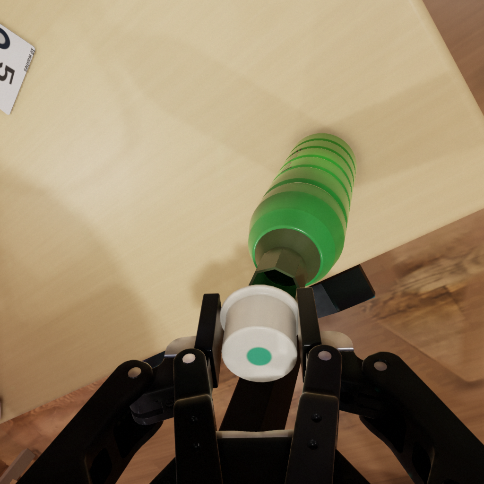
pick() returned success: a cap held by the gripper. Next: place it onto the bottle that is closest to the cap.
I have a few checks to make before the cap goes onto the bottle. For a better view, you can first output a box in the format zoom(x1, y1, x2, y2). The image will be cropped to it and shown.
zoom(150, 150, 360, 360)
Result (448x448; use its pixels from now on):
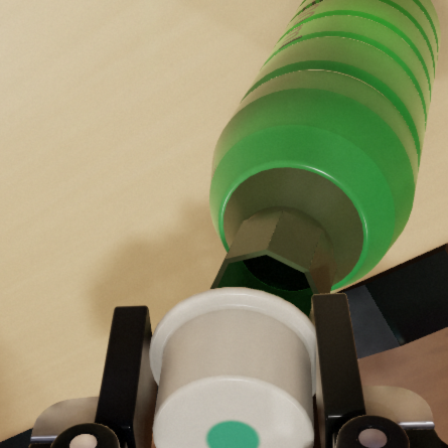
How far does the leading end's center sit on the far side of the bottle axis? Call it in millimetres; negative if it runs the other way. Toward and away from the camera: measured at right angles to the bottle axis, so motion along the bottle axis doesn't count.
-13.1
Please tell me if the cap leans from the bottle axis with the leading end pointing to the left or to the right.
left
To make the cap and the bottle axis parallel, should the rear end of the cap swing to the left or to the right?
left
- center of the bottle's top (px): (266, 300)
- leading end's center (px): (236, 356)
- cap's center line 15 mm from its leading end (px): (234, 408)
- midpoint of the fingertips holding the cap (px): (233, 334)
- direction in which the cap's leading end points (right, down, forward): [0.07, -0.52, 0.85]
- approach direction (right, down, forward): [0.28, -0.46, 0.84]
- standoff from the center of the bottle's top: 39.5 mm
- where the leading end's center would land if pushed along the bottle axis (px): (276, 256)
